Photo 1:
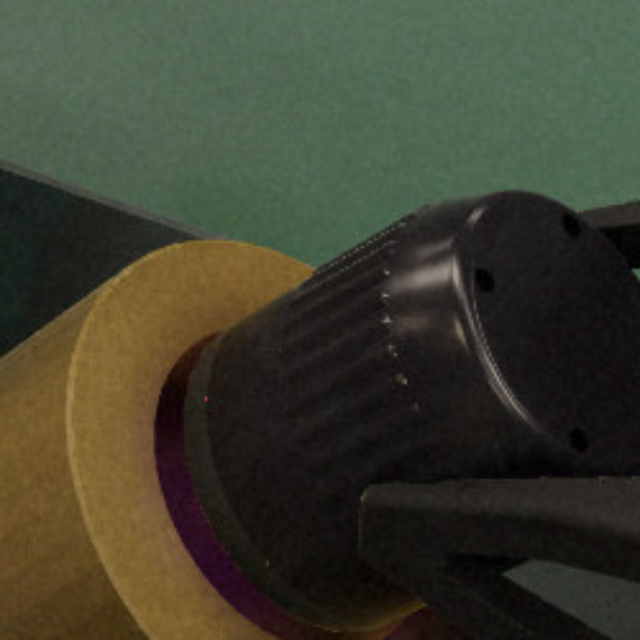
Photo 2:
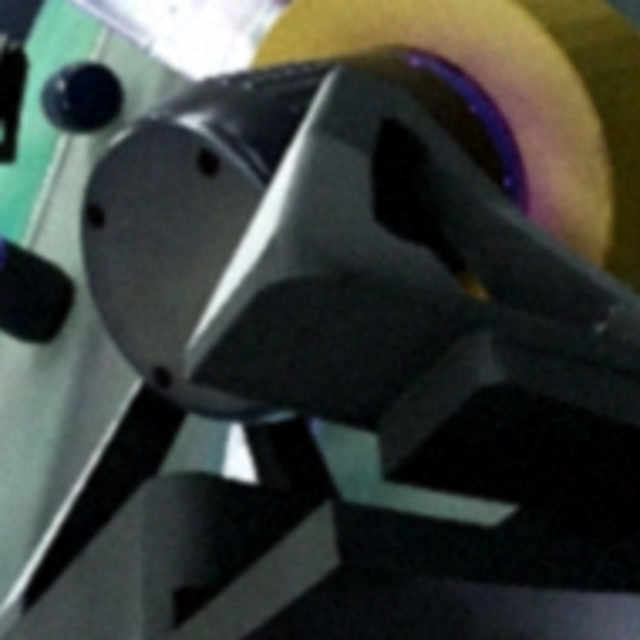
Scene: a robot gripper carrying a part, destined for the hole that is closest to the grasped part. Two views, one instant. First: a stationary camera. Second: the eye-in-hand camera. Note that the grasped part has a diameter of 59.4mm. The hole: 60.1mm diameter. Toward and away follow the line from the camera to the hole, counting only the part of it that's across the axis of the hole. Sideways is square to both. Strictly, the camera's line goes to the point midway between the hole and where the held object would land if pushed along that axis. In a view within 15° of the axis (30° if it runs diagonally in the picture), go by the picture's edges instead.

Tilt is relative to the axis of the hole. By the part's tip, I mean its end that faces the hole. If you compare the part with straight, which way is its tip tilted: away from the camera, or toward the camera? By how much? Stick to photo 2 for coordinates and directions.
Away from the camera, 2 degrees
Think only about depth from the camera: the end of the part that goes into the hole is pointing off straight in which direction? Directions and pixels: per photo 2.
Away from the camera
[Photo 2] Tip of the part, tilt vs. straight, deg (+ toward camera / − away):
-2°
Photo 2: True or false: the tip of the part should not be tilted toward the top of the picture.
True
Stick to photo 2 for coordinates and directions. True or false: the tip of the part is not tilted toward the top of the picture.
False
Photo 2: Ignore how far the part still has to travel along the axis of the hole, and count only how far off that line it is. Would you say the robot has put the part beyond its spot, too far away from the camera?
No
